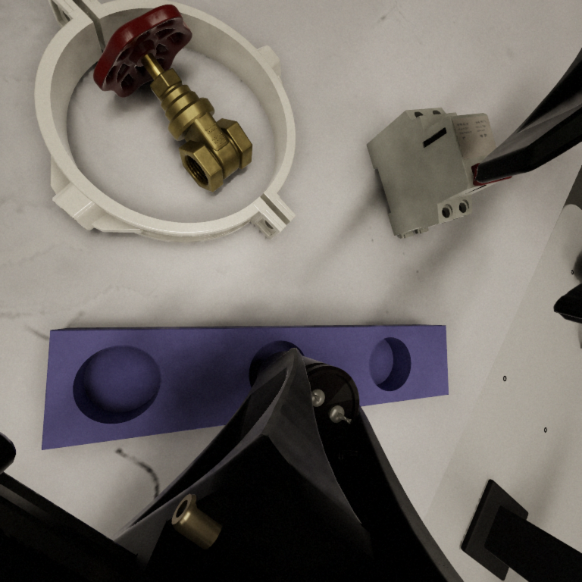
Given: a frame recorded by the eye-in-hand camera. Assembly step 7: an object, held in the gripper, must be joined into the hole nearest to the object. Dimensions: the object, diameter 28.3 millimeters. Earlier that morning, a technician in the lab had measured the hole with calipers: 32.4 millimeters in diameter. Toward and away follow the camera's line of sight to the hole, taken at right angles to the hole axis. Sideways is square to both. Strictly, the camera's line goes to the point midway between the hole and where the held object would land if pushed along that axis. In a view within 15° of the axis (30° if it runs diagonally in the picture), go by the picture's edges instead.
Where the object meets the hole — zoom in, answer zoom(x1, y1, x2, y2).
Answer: zoom(210, 300, 370, 460)
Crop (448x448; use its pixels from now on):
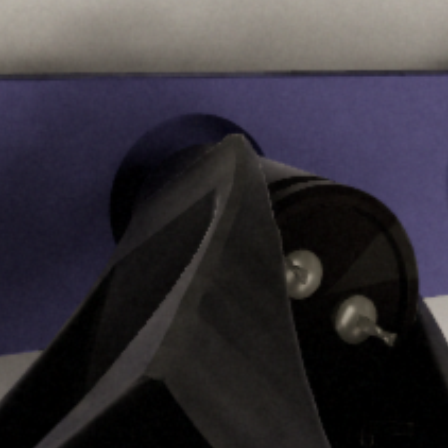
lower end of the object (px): [203, 219]
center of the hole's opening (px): [195, 202]
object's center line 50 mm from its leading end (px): [332, 299]
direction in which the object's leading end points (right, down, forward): [-0.36, 0.08, 0.93]
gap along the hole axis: 0.3 mm
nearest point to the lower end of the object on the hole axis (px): [195, 202]
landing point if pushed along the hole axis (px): [203, 219]
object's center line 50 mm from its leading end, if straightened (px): [341, 297]

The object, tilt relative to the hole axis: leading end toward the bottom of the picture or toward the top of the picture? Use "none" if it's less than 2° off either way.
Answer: none

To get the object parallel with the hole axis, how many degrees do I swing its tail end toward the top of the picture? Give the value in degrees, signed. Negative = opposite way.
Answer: 1

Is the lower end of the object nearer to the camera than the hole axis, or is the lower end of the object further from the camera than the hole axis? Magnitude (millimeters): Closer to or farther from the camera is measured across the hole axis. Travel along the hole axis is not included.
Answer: further, 3.0 mm

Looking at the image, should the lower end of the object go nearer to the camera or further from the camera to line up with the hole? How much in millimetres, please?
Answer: nearer, 3.0 mm
